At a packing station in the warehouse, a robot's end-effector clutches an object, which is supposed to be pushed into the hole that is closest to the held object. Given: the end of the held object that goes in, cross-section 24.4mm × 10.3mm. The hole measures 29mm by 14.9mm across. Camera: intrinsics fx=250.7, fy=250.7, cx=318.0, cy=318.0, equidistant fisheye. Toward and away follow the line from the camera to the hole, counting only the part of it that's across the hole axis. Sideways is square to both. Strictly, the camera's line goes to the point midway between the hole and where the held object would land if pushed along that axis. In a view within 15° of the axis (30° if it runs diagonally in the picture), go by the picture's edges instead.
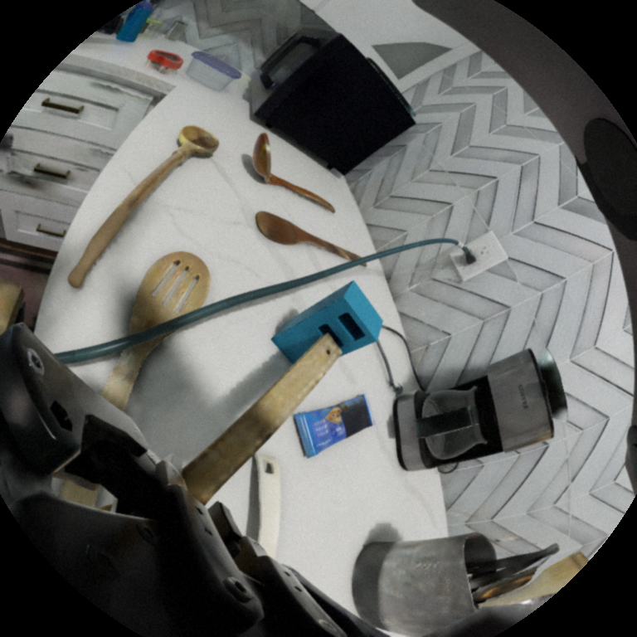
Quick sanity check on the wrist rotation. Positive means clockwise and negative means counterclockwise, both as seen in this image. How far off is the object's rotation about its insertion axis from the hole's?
-5°
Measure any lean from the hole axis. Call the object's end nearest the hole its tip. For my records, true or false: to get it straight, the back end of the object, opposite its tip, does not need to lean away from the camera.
False
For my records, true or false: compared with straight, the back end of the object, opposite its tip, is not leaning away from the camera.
True
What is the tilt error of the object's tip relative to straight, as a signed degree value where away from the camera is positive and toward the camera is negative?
+6°
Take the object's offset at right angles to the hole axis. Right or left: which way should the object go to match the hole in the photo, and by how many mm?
Left, 5.3 mm
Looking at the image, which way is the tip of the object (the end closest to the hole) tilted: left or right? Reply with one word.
right
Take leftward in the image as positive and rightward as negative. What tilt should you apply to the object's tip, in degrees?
9°
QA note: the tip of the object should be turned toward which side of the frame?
Left
